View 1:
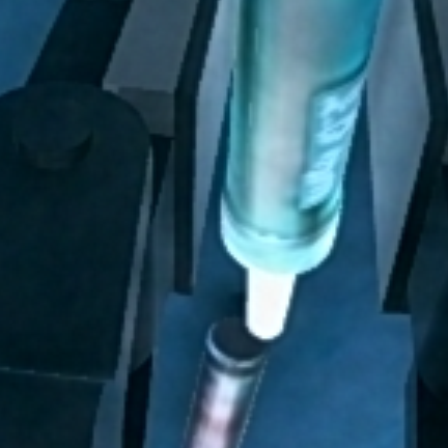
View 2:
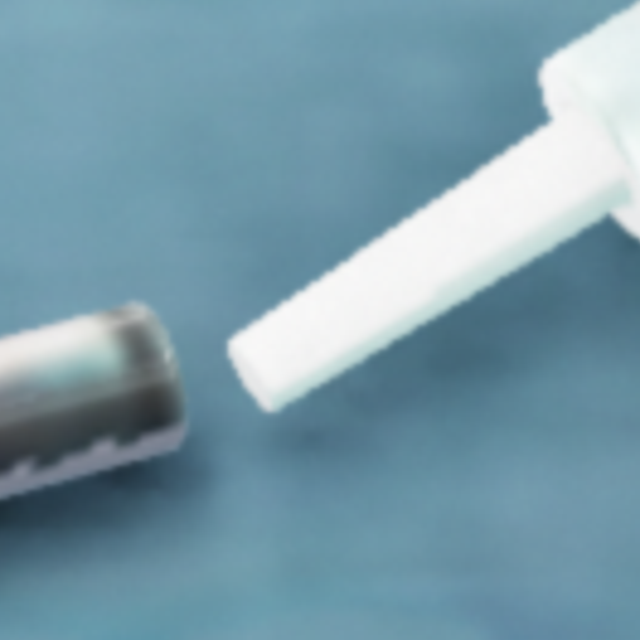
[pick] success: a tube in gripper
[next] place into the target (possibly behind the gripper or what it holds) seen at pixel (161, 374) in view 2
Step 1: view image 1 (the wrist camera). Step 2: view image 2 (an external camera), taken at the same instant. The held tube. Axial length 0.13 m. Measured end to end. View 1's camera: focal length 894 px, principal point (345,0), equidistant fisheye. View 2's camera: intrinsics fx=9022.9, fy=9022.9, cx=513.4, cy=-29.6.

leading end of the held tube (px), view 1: (265,322)
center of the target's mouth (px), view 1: (239,338)
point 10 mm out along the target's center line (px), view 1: (250,300)
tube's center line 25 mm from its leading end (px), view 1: (274,248)
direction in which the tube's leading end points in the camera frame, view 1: [-0.13, 0.72, 0.68]
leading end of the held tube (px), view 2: (249,377)
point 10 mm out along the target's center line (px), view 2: (289,339)
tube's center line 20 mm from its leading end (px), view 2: (478,232)
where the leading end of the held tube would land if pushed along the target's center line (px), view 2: (179,396)
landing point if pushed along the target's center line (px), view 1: (259,342)
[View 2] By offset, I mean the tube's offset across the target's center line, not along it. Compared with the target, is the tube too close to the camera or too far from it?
Too close
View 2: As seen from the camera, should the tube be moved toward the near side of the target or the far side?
far
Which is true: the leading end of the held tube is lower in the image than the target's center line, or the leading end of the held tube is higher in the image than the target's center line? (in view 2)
lower
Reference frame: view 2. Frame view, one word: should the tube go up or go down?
up
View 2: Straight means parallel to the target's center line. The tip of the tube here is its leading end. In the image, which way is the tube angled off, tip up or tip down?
Tip down
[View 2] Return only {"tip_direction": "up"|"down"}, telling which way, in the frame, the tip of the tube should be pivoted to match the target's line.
{"tip_direction": "up"}
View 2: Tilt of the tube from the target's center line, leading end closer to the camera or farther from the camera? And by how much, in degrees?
5° farther
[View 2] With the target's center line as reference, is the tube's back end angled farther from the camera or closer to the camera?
closer
